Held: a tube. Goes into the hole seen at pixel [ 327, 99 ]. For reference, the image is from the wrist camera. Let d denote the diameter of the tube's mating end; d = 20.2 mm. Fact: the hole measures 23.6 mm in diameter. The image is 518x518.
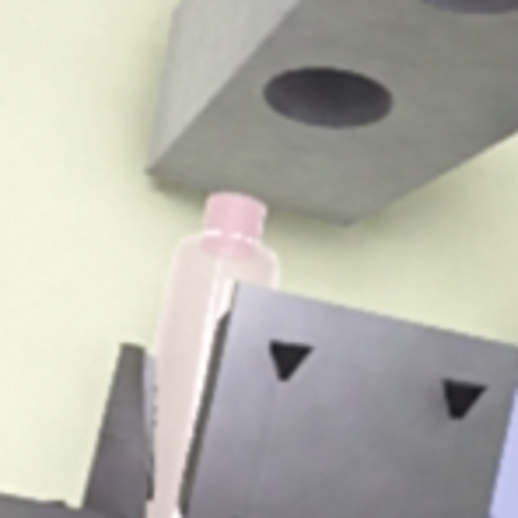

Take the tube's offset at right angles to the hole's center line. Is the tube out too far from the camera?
Yes
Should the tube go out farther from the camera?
No
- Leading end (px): [236, 203]
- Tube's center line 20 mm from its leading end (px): [217, 305]
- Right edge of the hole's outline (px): [393, 107]
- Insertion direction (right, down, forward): [0.15, -0.96, 0.24]
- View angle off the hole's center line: 63°
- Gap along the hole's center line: 18.4 mm
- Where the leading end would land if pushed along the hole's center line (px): [250, 114]
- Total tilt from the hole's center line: 2°
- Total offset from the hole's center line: 17.1 mm
